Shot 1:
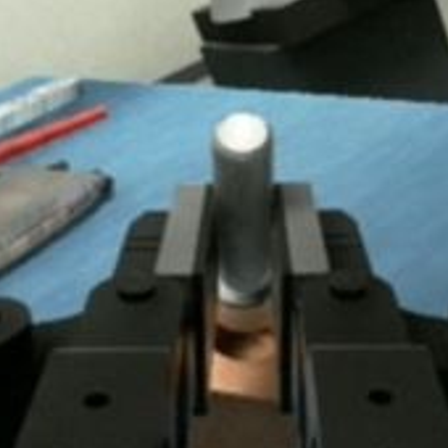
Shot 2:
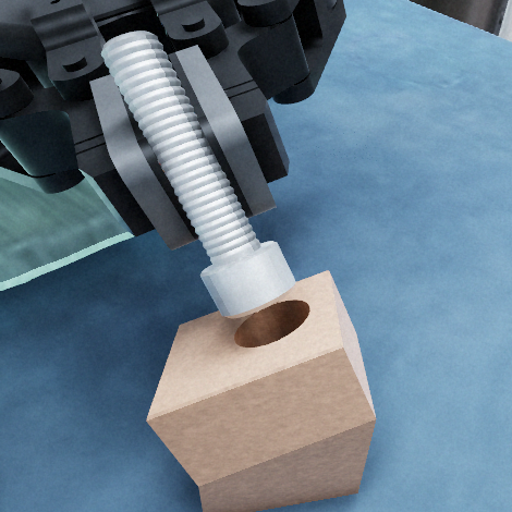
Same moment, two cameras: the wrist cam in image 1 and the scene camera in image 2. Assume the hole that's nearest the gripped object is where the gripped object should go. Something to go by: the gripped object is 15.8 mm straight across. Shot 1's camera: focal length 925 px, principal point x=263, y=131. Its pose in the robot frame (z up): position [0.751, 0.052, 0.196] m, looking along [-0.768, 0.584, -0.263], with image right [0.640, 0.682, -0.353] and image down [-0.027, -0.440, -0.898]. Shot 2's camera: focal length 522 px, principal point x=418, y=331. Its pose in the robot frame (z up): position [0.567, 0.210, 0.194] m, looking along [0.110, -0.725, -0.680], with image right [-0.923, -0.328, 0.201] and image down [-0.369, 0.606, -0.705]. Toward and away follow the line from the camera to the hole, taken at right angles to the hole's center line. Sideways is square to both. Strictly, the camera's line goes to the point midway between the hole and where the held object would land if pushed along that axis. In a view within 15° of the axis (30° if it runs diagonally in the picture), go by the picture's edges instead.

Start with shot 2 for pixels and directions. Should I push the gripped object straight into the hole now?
Not yet. Tilt the gripped object's tail end 11.9 degrees towards the camera, pivoting on its leading end. Move the gripped object 1.9 mm away from the camera. Then slide it straight in.
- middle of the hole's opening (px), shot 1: x=246, y=326
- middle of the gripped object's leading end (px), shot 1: x=245, y=298
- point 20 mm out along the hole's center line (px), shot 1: x=245, y=253
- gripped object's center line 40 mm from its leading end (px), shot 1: x=243, y=170
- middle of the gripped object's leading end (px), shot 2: x=261, y=301
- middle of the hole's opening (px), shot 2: x=272, y=322
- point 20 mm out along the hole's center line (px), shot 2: x=227, y=238
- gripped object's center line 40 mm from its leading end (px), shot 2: x=156, y=98
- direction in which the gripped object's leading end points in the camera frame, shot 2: [0.35, 0.87, 0.36]
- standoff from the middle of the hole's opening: 6.1 mm
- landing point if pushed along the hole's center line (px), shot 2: x=274, y=325
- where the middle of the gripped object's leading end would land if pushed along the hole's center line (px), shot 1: x=245, y=319
